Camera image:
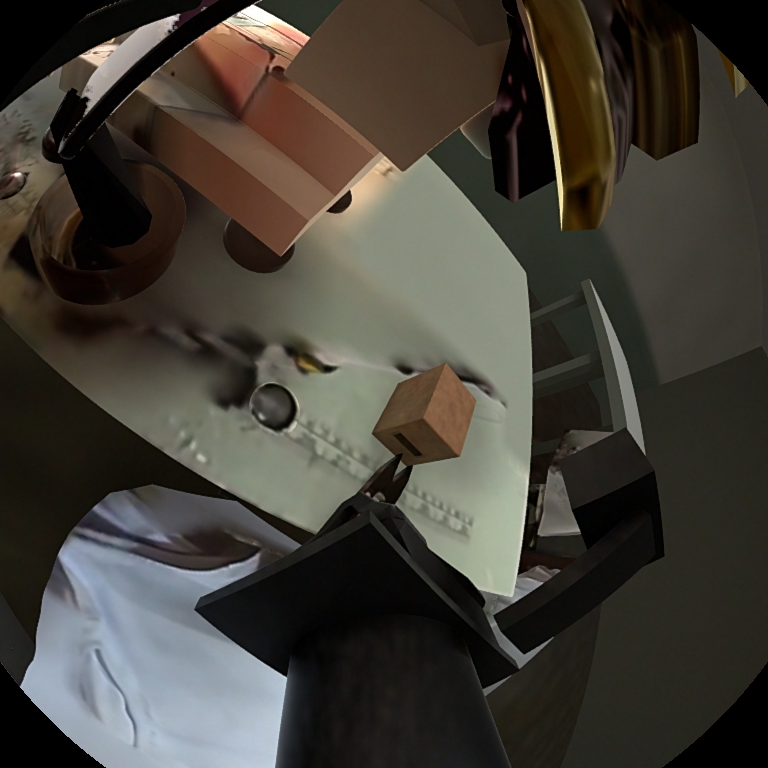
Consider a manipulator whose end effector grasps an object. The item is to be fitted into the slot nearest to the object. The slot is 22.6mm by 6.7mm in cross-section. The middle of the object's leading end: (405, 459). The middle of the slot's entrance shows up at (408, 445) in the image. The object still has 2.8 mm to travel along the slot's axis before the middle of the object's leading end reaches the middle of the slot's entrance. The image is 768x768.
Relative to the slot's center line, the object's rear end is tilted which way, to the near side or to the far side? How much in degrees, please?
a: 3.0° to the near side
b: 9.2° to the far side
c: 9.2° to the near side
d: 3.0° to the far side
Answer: a
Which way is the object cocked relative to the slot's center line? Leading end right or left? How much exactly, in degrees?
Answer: 10.9° right
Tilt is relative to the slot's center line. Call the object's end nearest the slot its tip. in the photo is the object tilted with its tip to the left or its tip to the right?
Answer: right
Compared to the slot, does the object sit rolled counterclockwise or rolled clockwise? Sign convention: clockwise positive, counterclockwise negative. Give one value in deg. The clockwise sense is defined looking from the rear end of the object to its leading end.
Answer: -2.7
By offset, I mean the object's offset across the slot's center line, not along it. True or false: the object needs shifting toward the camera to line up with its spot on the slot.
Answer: True
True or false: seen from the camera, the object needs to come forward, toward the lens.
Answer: True
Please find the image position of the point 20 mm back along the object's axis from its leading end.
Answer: (389, 481)
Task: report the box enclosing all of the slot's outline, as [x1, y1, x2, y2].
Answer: [392, 432, 423, 456]
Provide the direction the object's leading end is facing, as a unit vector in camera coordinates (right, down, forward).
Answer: [0.54, -0.55, 0.64]
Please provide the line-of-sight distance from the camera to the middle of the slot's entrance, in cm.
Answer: 20.4 cm
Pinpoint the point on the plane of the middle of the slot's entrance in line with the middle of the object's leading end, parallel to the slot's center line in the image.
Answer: (407, 456)
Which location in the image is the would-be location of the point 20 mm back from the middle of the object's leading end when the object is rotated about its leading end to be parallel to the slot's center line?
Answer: (394, 485)
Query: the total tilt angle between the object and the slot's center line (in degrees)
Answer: 11.3
